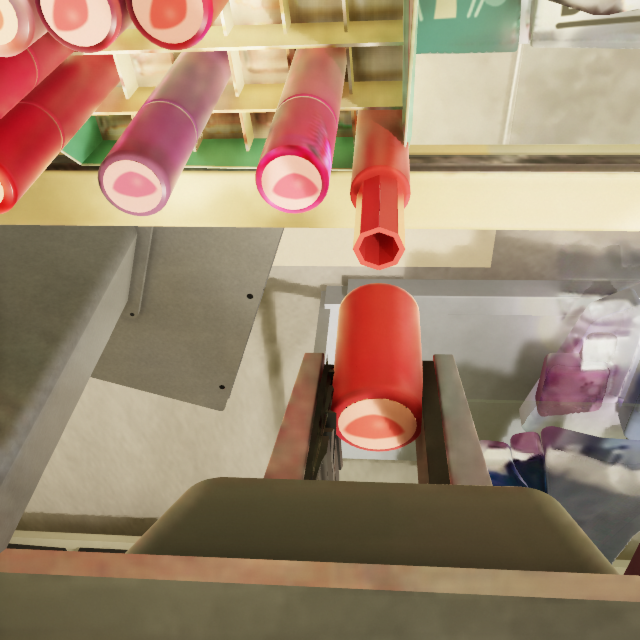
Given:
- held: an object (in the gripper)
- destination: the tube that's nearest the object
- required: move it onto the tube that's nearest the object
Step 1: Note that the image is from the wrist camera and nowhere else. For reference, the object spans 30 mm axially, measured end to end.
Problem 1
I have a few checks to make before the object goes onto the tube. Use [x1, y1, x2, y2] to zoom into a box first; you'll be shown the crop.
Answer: [230, 150, 560, 480]
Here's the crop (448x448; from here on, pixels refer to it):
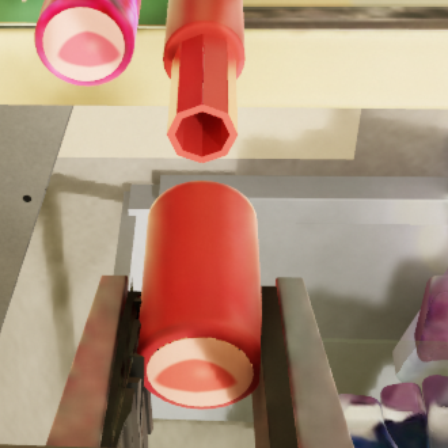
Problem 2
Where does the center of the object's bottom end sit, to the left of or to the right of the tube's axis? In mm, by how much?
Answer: right, 0.3 mm
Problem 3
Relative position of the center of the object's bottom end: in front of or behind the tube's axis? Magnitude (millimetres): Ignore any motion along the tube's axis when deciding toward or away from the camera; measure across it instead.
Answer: in front, 3.5 mm
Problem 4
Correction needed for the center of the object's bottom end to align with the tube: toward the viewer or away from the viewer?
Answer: away
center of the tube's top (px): (202, 135)
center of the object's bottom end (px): (201, 221)
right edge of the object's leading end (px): (257, 222)
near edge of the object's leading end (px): (202, 178)
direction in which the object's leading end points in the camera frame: [0.08, -0.66, 0.75]
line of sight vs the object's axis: 41°
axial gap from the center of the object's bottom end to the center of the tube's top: 28.9 mm
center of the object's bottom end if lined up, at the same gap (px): (199, 238)
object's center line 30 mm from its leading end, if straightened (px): (199, 370)
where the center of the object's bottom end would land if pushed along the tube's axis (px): (204, 118)
